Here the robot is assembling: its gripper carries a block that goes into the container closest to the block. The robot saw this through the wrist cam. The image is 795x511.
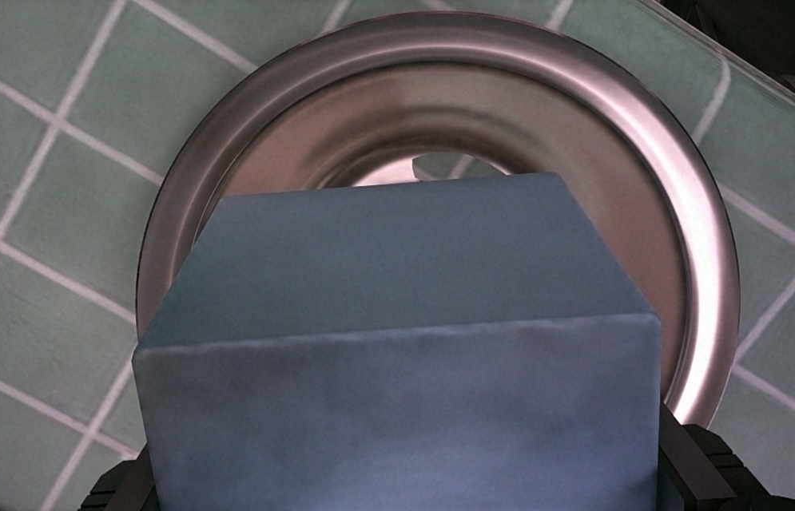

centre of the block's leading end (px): x=402, y=344
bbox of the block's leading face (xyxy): [216, 169, 566, 496]
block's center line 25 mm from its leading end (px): x=406, y=404
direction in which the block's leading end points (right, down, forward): [-0.01, -0.35, 0.94]

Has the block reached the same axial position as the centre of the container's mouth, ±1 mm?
no
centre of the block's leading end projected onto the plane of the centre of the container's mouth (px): x=401, y=325
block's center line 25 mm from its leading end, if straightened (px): x=406, y=393

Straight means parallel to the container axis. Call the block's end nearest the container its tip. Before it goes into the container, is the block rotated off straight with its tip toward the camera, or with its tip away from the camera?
It's rotated with its tip toward the camera.

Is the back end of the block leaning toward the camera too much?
No

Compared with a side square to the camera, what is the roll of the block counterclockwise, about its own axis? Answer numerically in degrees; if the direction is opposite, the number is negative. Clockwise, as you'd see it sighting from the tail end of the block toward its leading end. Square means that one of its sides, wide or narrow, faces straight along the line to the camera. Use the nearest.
+1

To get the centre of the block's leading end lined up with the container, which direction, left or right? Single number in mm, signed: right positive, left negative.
+8.5

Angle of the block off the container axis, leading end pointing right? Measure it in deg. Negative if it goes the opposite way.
+1

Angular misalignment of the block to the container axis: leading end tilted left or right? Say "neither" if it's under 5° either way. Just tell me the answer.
neither
